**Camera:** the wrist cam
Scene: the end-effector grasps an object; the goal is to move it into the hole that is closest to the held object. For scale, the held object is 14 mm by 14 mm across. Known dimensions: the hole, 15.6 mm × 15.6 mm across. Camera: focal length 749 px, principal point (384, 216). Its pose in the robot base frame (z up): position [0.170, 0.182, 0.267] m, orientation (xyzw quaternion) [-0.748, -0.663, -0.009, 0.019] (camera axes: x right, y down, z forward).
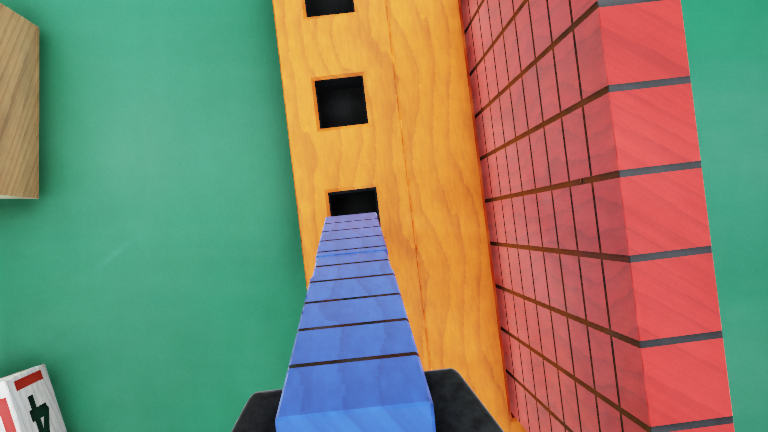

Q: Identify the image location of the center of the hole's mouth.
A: (354, 213)
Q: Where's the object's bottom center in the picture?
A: (353, 239)
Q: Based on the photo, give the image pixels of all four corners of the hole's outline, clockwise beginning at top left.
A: (326, 191), (377, 185), (383, 236), (332, 242)
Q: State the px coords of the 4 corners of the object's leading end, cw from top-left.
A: (325, 216), (376, 211), (381, 262), (330, 267)
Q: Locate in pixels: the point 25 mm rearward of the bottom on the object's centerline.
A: (353, 255)
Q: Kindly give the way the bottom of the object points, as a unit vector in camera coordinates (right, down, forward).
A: [-0.05, -0.12, 0.99]
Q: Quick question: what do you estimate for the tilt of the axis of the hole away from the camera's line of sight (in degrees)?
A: 1
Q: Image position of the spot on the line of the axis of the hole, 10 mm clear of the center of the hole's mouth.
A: (354, 213)
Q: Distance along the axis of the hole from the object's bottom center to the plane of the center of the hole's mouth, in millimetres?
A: Hard to tell when looking along the axis: roughly 25 to 50 mm. A look from the side would settle it.
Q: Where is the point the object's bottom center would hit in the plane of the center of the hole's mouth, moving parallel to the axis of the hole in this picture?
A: (353, 238)
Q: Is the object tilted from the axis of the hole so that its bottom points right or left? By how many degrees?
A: 0°
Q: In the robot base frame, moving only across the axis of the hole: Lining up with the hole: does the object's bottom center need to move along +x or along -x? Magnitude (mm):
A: 8 mm -x
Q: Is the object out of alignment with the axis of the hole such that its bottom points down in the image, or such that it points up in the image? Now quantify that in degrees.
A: 8° up
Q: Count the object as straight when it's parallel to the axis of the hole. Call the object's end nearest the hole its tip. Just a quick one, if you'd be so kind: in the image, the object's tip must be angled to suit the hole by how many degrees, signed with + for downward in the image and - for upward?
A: +8°
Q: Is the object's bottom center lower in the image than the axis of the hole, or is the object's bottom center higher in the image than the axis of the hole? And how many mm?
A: 8 mm lower
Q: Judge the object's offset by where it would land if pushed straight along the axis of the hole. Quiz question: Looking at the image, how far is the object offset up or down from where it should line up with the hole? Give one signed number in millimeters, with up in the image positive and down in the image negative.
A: -8 mm
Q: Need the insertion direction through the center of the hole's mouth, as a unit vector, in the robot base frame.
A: [0.00, 0.00, -1.00]
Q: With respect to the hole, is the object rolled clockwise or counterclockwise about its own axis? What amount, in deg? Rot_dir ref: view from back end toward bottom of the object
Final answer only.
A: 1° clockwise
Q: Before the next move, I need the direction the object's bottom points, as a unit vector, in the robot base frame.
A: [-0.14, 0.01, -0.99]
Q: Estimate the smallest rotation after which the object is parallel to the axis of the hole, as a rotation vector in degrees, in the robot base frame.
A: [-1, -8, 0]
